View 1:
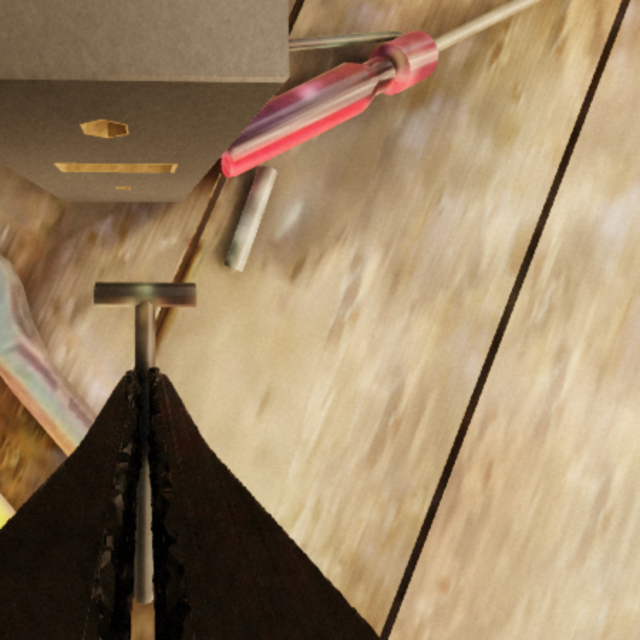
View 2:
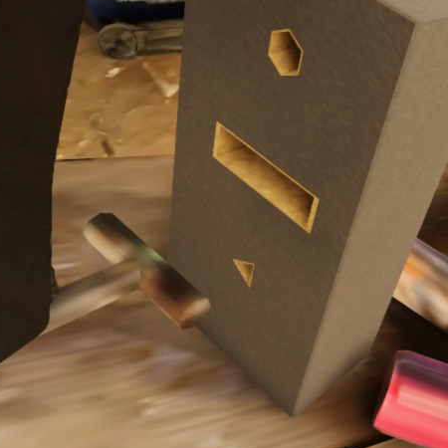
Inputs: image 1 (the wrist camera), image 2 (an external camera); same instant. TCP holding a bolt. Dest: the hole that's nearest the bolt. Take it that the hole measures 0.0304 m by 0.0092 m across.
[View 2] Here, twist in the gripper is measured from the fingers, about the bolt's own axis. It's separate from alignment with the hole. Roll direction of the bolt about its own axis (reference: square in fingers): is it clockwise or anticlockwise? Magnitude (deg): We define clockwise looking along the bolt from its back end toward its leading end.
0°

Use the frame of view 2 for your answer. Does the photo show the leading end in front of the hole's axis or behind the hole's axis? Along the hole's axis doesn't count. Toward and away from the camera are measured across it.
in front

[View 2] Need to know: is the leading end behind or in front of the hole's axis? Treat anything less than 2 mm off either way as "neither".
in front

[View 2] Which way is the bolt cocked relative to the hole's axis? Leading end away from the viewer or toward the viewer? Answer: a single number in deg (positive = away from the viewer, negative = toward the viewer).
+2

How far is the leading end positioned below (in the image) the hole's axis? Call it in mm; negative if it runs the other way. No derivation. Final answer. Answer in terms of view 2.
+8

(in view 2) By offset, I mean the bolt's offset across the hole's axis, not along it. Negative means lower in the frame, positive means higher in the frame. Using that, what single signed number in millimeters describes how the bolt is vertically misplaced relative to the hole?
-8 mm

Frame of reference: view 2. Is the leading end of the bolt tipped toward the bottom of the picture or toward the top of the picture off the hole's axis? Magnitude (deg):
down, 1°

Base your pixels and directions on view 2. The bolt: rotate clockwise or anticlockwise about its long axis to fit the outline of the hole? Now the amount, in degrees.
clockwise, 1°

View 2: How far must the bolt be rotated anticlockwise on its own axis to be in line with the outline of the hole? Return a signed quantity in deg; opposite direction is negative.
-1
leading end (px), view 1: (145, 282)
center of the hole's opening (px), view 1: (117, 168)
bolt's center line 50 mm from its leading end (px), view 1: (144, 470)
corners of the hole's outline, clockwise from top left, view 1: (58, 163), (172, 164), (169, 172), (66, 171)
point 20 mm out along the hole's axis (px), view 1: (116, 239)
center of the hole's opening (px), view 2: (262, 176)
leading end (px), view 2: (161, 261)
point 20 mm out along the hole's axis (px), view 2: (188, 206)
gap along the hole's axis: 32 mm
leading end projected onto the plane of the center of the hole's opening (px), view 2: (285, 203)
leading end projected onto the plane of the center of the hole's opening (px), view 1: (145, 170)

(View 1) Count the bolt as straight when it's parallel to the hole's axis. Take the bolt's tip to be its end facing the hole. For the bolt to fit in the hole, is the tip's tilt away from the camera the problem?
Yes
